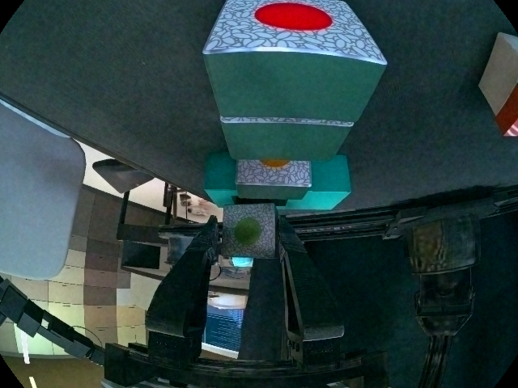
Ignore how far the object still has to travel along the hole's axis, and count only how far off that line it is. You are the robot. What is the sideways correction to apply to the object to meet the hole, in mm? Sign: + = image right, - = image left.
+6 mm
